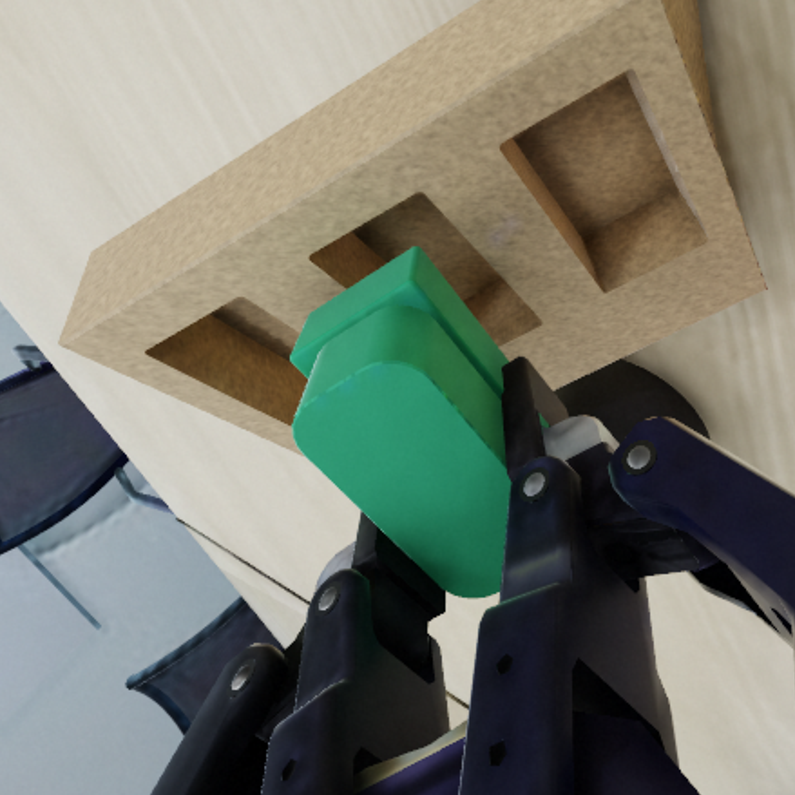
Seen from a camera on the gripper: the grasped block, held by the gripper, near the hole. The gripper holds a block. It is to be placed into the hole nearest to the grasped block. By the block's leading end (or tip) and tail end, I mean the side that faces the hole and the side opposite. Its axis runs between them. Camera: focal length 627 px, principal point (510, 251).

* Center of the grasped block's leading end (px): (441, 374)
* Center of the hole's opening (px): (438, 294)
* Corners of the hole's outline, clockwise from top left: (305, 257), (421, 190), (545, 323), (451, 370)
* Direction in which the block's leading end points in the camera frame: [-0.08, -0.40, 0.91]
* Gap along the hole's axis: 21 mm
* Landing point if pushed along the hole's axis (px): (431, 309)
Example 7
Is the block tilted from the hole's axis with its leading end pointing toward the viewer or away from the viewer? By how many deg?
22° away
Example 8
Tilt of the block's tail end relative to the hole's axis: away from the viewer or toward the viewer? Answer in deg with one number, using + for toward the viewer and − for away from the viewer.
22
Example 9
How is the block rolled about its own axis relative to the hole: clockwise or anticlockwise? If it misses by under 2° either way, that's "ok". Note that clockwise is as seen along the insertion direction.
ok
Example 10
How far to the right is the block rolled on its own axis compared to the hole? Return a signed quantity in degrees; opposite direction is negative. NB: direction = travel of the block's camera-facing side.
-1
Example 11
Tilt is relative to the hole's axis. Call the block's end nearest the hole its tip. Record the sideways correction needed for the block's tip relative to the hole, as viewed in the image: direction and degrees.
Left, 6°
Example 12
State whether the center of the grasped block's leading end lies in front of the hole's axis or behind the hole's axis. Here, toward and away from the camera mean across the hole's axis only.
Behind
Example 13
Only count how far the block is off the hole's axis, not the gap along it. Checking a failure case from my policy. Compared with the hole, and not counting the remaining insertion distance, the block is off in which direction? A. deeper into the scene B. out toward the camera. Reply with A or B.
A
